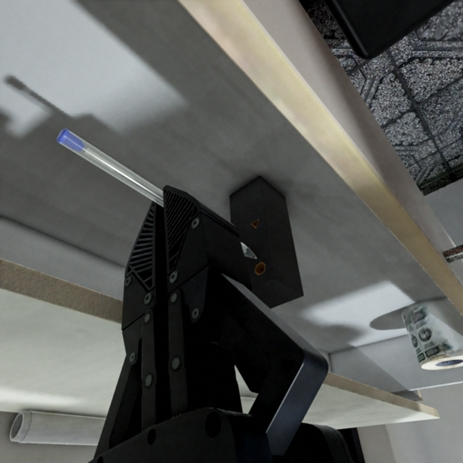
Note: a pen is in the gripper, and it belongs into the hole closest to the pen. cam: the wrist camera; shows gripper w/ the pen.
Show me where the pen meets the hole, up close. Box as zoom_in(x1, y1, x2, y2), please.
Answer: zoom_in(210, 200, 310, 300)
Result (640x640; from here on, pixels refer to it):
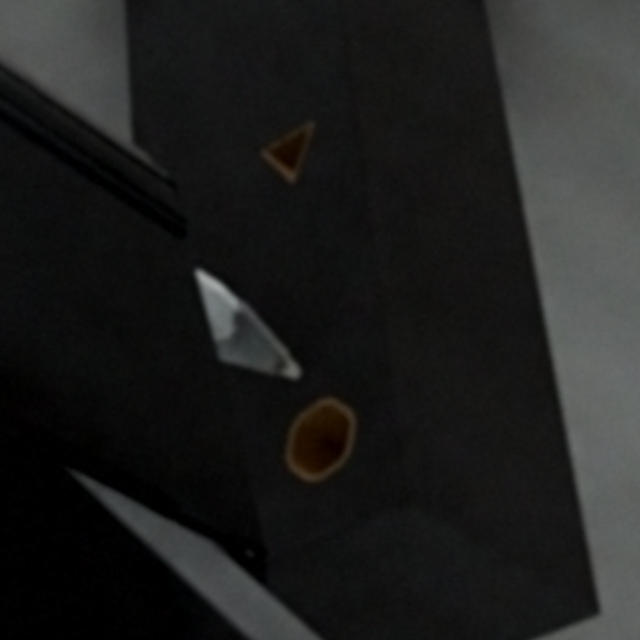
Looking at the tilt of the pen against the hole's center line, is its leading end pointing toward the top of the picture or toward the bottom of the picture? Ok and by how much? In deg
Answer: down, 1°
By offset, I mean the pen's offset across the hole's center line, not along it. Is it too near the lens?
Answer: Yes
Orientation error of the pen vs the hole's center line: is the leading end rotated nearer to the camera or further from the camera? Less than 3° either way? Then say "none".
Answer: none
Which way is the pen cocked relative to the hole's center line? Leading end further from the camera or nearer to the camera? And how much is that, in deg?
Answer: nearer, 2°
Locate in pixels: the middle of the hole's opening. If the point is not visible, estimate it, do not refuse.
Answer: (320,439)
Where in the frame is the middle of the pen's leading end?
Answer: (296,373)
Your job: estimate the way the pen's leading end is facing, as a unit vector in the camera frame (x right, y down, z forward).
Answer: [0.68, 0.45, 0.59]
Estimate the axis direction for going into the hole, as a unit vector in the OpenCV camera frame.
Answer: [0.67, 0.43, 0.61]
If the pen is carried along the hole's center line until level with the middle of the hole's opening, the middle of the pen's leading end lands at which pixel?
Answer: (373,419)
